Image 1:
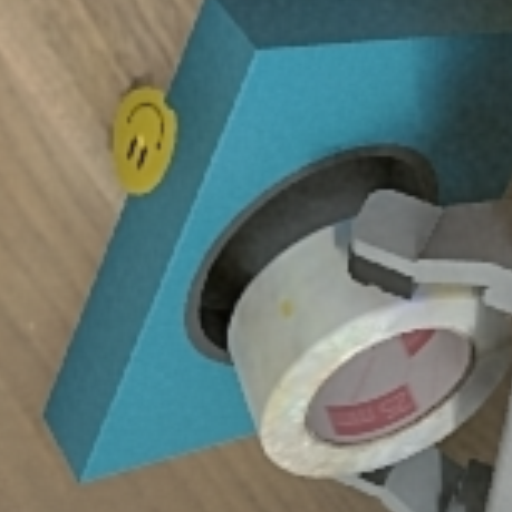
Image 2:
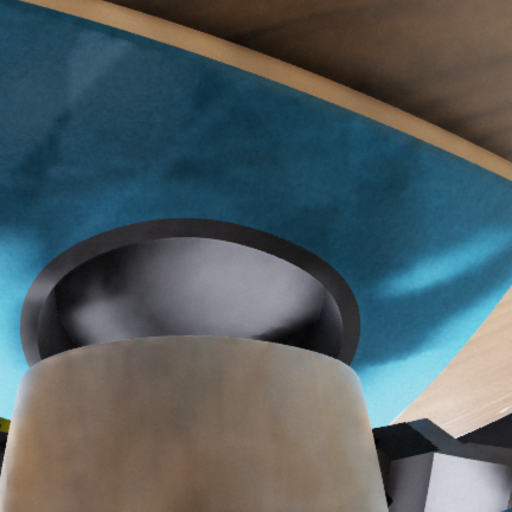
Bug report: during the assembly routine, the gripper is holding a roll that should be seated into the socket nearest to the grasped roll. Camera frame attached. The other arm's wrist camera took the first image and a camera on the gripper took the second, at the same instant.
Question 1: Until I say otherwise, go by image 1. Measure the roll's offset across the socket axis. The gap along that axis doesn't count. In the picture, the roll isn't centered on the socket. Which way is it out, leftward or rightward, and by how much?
Rightward, 1 mm
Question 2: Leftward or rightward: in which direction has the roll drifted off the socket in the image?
Rightward
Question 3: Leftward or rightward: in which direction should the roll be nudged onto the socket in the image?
Leftward
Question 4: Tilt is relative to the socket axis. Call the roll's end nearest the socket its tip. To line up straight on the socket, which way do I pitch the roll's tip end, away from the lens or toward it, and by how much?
Toward the lens, 4.1°
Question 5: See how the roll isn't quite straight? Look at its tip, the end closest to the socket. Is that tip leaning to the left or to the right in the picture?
Right
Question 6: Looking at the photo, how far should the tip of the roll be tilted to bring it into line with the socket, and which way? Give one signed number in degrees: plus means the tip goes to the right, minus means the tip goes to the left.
-10.6°
